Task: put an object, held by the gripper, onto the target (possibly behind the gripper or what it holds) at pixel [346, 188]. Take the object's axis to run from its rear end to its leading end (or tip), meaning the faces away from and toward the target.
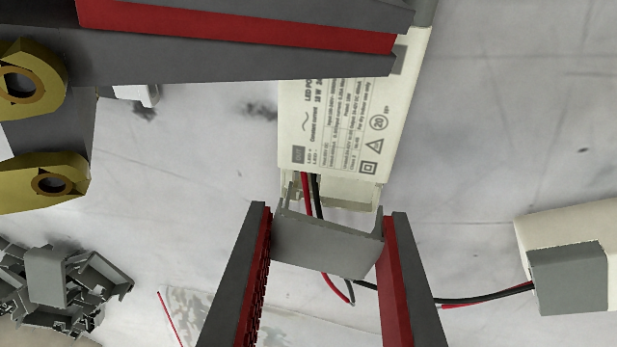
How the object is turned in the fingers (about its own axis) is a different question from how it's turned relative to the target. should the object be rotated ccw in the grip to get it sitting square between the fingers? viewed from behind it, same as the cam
yes
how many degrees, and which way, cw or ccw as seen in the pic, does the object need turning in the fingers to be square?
13° ccw
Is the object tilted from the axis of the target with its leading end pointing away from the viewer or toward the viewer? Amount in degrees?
0 deg
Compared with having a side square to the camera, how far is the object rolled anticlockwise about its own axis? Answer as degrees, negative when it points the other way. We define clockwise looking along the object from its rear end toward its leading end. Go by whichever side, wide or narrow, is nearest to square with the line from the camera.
-16
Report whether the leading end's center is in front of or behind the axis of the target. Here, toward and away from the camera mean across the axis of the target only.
Behind
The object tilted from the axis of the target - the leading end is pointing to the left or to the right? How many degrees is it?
Left, 4 deg
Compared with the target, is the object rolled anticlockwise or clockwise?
Clockwise
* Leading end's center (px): (327, 212)
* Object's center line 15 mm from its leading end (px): (326, 244)
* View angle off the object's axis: 47 deg
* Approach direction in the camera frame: [0.15, -0.64, 0.75]
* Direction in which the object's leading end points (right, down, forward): [0.08, -0.65, 0.76]
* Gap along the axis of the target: 3.6 mm
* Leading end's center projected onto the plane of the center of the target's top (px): (328, 206)
